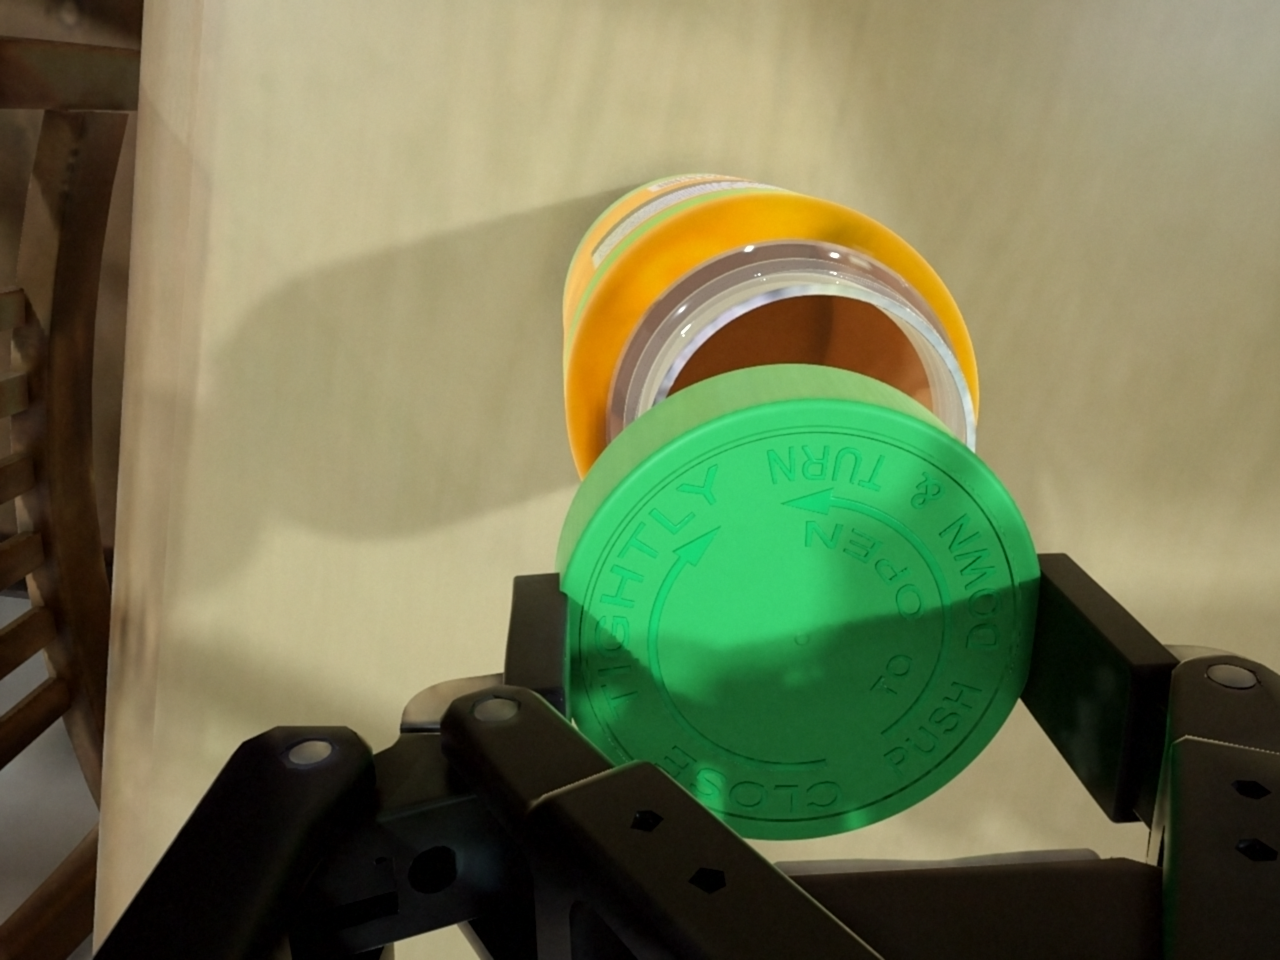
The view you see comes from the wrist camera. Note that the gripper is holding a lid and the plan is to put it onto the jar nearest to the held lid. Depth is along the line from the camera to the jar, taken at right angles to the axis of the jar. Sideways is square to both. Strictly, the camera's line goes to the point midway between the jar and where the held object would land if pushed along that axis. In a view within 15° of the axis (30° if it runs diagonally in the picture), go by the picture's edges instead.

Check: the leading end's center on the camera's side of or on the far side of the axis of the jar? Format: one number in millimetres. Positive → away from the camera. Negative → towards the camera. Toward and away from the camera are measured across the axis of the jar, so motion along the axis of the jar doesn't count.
3
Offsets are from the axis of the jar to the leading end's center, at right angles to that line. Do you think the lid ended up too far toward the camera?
No
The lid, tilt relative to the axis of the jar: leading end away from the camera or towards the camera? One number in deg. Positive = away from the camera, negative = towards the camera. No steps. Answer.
-1.8
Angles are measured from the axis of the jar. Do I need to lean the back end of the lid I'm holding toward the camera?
Yes.
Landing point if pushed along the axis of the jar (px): [746, 511]
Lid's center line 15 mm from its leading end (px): [796, 626]
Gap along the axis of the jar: 34 mm
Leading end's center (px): [778, 582]
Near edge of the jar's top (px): [729, 308]
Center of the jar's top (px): [811, 454]
